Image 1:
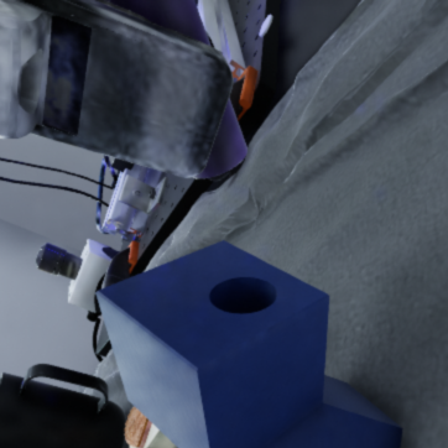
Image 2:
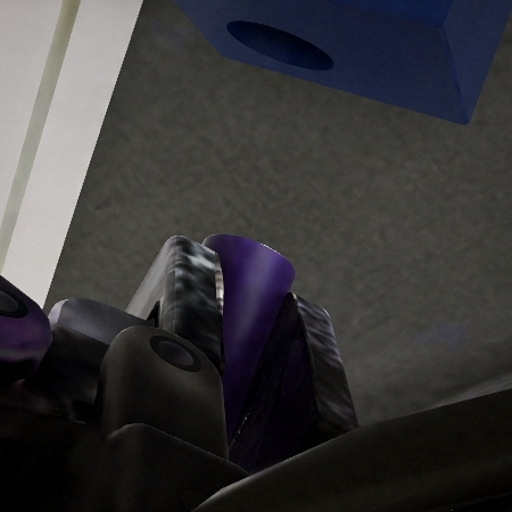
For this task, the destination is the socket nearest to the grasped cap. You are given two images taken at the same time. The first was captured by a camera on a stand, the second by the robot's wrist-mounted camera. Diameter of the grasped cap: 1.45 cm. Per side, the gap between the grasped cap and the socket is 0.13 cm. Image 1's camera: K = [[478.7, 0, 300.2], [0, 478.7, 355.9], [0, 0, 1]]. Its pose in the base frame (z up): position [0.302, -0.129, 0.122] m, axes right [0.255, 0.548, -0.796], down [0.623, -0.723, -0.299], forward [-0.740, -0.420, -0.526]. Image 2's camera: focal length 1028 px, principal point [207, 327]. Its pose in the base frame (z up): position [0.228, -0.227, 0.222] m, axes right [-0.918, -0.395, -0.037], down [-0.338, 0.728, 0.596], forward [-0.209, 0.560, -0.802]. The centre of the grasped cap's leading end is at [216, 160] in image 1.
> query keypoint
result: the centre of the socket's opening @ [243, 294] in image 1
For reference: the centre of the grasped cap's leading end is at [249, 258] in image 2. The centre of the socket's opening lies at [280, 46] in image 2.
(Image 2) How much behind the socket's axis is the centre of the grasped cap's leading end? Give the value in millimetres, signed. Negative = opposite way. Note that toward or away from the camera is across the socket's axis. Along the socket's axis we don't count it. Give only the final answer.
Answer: -1.6

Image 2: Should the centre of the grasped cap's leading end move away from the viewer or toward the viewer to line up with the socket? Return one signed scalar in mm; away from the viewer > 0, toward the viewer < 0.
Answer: 1.6

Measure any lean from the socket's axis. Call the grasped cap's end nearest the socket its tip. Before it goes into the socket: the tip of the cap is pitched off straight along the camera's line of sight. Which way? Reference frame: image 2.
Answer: Away from the lens

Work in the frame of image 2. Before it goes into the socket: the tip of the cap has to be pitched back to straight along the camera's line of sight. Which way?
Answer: Toward the lens

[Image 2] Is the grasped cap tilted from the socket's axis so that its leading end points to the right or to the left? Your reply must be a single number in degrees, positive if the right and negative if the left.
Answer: 1

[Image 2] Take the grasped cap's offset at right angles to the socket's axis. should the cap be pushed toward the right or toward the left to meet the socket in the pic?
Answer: toward the left

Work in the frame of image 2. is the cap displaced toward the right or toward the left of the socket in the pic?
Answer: toward the right

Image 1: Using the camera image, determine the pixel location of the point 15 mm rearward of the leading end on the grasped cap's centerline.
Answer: [187, 89]

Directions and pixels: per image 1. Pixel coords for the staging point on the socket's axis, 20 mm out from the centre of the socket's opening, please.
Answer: [238, 218]

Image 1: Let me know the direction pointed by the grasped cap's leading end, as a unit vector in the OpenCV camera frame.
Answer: [0.25, 0.63, 0.74]

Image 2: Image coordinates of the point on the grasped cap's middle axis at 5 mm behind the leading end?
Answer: [237, 288]

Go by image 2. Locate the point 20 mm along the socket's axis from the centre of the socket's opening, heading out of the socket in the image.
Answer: [232, 173]

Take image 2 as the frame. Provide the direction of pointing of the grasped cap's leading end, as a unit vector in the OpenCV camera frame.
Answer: [0.36, -0.89, 0.29]

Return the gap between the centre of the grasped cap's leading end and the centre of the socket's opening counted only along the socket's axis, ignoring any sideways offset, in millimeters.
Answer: 31.0

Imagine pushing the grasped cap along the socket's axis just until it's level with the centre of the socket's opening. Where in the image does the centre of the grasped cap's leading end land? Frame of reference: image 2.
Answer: [323, 59]

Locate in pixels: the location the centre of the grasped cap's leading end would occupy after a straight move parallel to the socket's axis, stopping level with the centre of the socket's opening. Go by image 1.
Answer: [228, 283]

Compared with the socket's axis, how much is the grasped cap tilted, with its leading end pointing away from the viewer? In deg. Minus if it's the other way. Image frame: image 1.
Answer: 7

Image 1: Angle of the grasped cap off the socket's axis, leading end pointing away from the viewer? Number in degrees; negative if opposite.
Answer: 7

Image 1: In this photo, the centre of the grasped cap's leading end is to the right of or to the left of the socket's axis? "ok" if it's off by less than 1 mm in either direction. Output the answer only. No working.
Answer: left

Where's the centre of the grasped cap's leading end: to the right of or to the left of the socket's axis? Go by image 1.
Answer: left

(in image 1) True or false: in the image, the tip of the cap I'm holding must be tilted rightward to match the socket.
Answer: False

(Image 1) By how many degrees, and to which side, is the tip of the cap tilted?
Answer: 17° to the right
